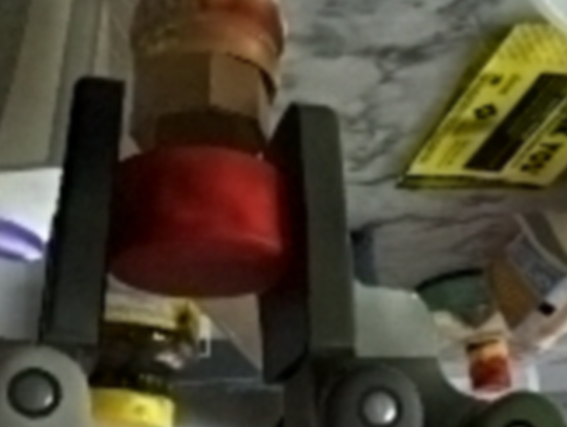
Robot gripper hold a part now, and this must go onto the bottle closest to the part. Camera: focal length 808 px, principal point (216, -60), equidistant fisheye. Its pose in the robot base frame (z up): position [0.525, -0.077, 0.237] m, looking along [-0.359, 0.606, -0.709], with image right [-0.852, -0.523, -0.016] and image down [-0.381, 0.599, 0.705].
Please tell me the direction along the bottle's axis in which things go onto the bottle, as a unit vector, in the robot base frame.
[0.00, 0.00, -1.00]
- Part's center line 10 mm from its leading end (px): (191, 251)

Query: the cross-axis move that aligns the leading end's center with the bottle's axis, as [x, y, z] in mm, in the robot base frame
[-1.7, 2.1, 0.0]
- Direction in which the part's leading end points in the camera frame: [0.03, -0.70, 0.71]

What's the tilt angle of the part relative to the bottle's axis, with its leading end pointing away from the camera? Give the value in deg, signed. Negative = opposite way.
0.3

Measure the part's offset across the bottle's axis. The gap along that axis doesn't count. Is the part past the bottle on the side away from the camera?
No

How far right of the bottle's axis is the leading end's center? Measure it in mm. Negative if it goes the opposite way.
0
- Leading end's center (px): (194, 187)

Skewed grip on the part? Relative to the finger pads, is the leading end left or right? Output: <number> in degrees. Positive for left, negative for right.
-1.7
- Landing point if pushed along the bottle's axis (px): (196, 131)
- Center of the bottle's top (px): (199, 141)

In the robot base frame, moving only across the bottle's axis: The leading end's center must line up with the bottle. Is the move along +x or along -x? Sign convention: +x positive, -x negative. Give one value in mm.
-2
